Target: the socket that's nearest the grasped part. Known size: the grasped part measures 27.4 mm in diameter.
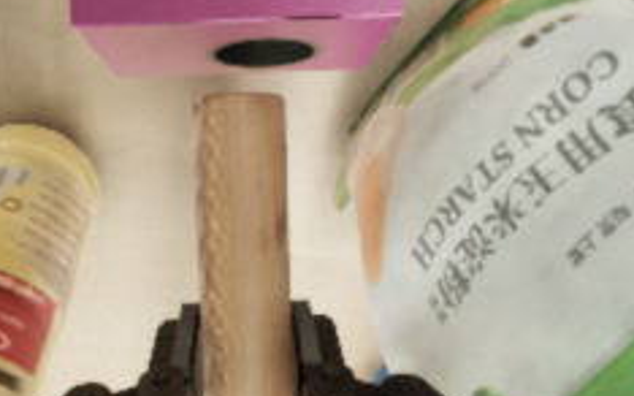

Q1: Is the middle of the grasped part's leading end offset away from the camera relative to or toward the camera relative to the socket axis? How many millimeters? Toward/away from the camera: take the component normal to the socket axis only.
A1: Can't tell exactly from this view: somewhere between 11.0 mm toward and 1.0 mm away. A closer look or another angle would help.

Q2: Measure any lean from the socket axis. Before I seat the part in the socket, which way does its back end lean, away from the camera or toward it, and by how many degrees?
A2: Away from the camera, by 4 degrees.

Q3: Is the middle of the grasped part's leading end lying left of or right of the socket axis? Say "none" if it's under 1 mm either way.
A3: left

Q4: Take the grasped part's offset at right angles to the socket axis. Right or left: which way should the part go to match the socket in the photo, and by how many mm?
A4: Right, 7.9 mm

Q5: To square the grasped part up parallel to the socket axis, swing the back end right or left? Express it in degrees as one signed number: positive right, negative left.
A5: 0
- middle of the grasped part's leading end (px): [238, 98]
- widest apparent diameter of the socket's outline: 101 px
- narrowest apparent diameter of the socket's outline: 27 px
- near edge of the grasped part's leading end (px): [236, 91]
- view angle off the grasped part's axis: 83°
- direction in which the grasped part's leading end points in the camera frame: [-0.03, -0.99, -0.14]

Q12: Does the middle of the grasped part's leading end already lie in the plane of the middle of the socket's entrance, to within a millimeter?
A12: no
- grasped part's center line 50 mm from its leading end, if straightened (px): [244, 270]
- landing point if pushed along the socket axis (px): [236, 54]
